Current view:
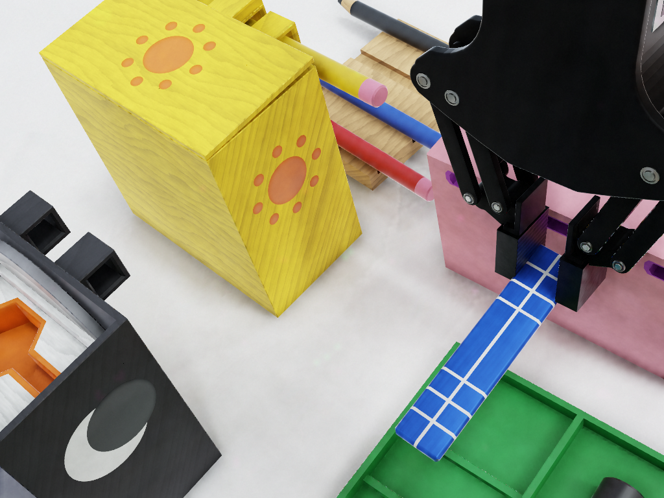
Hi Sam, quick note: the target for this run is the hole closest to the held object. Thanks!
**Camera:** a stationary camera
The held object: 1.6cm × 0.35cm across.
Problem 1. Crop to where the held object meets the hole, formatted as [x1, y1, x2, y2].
[414, 150, 664, 400]
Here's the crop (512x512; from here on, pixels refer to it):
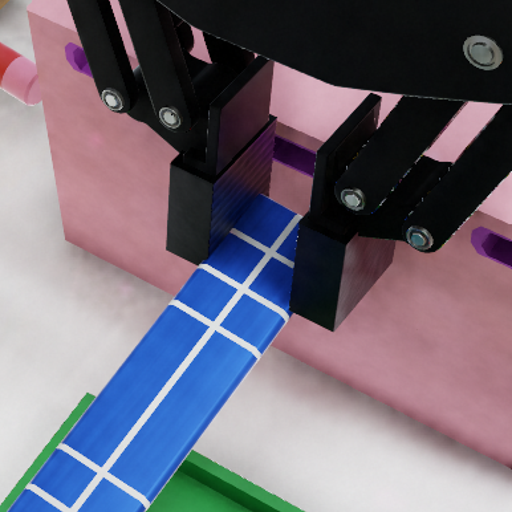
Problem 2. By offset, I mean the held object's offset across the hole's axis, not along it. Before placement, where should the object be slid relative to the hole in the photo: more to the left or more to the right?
It should be slid more to the left.
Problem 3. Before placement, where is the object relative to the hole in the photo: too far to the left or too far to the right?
It's too far to the right.
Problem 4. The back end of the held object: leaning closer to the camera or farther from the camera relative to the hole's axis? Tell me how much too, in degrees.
1 deg farther
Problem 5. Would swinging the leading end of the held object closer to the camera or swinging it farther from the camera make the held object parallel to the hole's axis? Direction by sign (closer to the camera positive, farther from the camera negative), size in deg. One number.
-1
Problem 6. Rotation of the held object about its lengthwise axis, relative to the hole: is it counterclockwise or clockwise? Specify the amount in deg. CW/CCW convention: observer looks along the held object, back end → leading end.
8 deg clockwise
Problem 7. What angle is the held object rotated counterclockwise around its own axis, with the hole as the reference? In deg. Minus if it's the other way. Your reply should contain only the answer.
-8
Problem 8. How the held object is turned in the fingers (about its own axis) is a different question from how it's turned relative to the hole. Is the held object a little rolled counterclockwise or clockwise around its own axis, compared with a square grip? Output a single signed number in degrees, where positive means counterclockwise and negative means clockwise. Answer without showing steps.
-8
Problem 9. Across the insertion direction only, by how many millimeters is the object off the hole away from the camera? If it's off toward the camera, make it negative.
-2.3 mm
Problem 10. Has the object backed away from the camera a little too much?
No
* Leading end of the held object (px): (300, 218)
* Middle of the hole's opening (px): (315, 165)
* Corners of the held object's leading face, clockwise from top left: (257, 187), (346, 237), (343, 248), (255, 199)
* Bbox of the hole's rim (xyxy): [265, 135, 367, 196]
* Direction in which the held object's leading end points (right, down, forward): [0.62, -0.70, 0.36]
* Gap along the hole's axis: 10.9 mm
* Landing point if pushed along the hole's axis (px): (335, 171)
